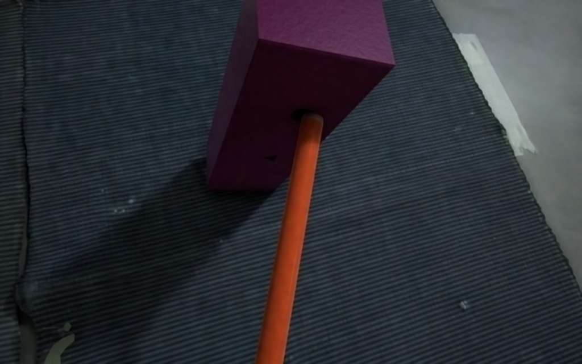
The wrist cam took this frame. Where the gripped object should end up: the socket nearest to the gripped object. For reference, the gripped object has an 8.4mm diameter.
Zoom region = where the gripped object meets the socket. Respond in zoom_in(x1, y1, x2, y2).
zoom_in(290, 90, 390, 190)
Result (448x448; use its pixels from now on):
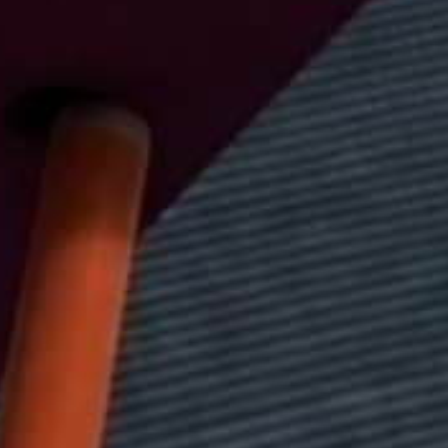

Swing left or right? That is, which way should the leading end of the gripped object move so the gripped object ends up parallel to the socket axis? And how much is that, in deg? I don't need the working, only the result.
15° left

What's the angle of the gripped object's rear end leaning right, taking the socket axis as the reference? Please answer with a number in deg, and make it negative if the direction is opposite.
-15

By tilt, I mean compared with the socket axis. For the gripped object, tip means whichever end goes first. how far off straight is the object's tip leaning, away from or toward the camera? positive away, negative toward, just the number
+2°

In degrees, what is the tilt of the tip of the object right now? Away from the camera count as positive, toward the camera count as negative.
+2°

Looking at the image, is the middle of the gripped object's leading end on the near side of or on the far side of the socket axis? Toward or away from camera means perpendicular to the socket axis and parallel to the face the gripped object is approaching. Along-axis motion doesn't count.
Near side

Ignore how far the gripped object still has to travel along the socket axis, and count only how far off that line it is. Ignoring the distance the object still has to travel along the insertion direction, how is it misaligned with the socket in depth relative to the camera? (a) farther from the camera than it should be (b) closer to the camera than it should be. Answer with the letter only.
b

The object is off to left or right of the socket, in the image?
Right

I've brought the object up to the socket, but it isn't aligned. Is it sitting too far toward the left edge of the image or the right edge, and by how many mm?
The right edge, 4 mm
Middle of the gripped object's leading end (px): [102, 127]
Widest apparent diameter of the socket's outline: 109 px
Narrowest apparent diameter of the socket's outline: 55 px
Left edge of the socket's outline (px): [2, 120]
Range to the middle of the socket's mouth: 13.0 cm
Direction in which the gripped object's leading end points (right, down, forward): [0.18, -0.93, 0.33]
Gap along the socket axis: 3 mm
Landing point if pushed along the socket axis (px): [99, 99]
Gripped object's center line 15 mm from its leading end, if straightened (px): [121, 287]
